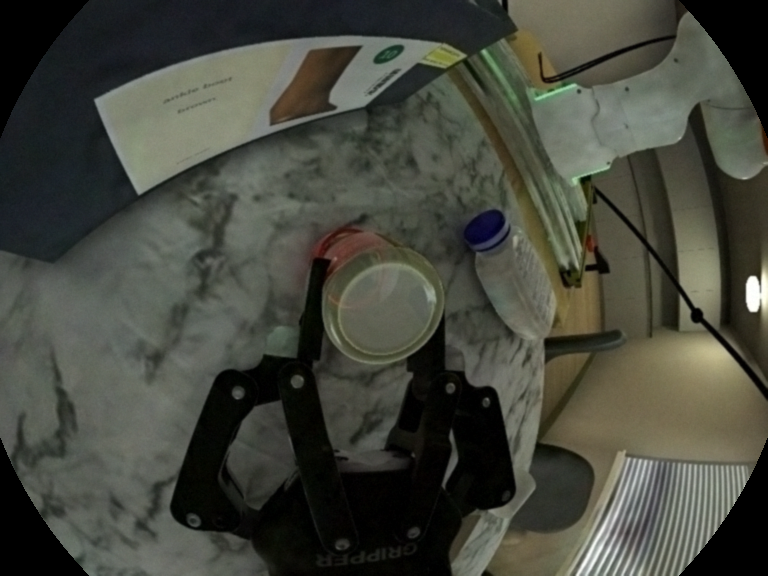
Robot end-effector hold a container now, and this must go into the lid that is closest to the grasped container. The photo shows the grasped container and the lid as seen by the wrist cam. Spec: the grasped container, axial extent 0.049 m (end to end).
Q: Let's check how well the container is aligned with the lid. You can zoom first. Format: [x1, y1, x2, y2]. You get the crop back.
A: [280, 180, 480, 380]
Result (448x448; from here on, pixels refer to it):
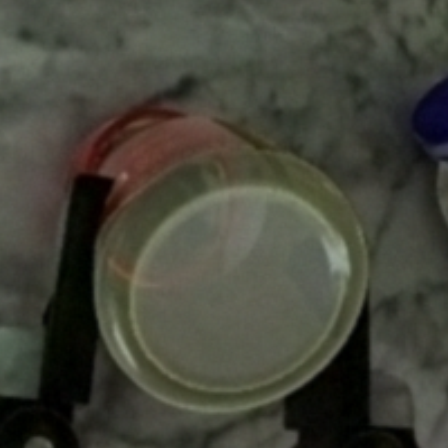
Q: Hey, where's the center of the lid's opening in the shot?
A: [166, 195]
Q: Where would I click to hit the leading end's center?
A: [179, 207]
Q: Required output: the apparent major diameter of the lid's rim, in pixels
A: 165
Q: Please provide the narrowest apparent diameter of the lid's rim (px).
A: 141
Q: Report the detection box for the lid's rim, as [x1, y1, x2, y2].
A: [91, 114, 233, 277]
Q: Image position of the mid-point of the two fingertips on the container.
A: [210, 209]
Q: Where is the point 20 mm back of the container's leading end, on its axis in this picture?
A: [200, 237]
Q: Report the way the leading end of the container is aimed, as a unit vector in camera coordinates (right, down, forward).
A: [-0.27, -0.33, 0.90]
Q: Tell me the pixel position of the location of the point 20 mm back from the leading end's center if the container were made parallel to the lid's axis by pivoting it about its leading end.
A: [233, 197]
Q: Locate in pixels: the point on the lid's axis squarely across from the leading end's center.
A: [198, 187]
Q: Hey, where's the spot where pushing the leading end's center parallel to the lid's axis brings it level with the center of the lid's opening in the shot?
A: [149, 213]
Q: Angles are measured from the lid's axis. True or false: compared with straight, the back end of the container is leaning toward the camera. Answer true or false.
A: true
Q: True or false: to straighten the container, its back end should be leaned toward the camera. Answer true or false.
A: false
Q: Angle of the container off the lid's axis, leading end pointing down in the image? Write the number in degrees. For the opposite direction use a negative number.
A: -18
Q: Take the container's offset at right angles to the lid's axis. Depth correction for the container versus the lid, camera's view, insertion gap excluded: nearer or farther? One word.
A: farther
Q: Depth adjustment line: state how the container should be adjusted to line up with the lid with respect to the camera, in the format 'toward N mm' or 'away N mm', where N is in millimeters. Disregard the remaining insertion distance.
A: away 5.8 mm
